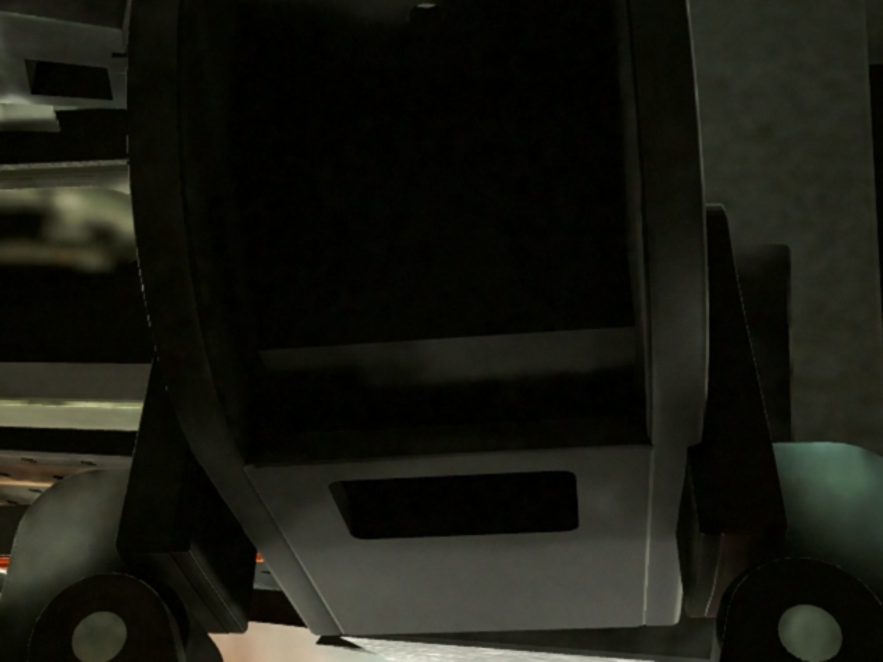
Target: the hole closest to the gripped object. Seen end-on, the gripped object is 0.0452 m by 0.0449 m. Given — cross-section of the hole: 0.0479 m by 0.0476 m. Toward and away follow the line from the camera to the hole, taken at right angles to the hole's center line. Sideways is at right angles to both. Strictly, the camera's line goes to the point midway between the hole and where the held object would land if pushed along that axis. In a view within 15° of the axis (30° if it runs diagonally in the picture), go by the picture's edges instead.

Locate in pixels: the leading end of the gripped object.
x=486, y=461
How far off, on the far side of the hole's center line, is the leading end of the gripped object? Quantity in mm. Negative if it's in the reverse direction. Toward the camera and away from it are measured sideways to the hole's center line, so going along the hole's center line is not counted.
-6.4
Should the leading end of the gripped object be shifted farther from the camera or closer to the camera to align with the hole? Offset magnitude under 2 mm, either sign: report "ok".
farther
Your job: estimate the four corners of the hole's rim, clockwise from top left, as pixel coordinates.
x=477, y=249, x=790, y=243, x=798, y=569, x=452, y=550
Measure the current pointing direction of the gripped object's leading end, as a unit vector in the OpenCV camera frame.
[0.16, 0.54, 0.82]
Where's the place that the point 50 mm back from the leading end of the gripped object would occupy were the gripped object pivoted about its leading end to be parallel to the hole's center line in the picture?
x=381, y=323
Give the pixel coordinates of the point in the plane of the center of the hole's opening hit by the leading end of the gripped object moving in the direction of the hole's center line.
x=514, y=498
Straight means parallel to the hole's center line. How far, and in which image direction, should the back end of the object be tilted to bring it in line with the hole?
10° to the left
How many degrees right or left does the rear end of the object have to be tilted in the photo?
10° left.
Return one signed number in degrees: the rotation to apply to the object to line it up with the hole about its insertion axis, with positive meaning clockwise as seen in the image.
7
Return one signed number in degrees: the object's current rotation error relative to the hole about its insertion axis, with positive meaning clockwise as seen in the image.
-7
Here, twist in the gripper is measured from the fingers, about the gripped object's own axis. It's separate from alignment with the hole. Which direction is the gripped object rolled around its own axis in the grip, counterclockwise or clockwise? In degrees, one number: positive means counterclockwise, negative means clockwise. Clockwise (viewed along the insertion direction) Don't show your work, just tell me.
1
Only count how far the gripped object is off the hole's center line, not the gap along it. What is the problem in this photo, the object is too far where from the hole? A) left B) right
A
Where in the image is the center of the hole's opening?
x=623, y=395
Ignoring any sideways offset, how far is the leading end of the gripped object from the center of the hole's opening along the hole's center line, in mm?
20.7 mm
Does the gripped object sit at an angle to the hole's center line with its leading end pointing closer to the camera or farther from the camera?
closer
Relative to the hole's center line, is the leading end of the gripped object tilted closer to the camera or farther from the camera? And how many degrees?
closer, 5°
